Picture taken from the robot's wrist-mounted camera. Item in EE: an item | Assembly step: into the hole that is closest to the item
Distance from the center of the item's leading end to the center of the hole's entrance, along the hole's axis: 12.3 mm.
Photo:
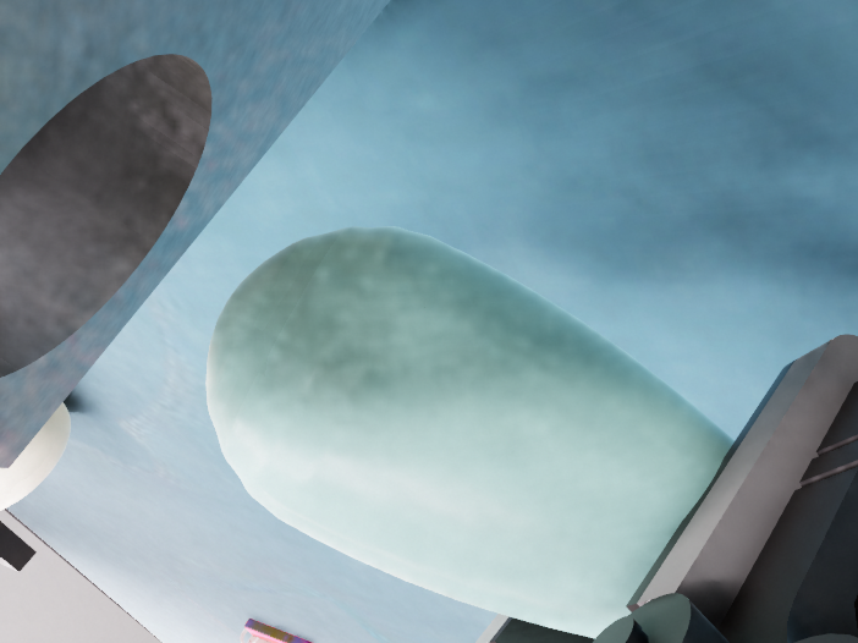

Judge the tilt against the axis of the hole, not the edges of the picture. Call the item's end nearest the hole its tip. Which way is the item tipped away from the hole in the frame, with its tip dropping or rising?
dropping
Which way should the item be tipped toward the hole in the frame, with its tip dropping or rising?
rising
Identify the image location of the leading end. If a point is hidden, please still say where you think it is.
[224, 307]
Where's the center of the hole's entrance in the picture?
[92, 223]
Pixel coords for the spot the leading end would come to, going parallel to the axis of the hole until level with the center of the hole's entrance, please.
[116, 235]
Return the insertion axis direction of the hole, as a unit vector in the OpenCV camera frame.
[-0.83, -0.56, -0.04]
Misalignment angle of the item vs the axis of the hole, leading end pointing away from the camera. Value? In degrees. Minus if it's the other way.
-3.6
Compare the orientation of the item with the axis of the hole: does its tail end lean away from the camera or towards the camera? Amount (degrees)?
away, 3.6°
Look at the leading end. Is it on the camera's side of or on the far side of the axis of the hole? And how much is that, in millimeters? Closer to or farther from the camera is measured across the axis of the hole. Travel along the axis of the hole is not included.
far side, 6 mm
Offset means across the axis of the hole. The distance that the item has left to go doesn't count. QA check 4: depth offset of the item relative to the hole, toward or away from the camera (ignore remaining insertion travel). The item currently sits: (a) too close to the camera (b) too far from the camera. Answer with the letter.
b
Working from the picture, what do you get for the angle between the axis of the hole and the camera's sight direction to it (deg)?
68.6°
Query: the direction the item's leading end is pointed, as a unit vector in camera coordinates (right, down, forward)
[-0.87, -0.47, -0.13]
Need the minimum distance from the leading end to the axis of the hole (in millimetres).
6 mm
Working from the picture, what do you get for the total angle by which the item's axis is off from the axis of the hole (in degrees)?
7.4°
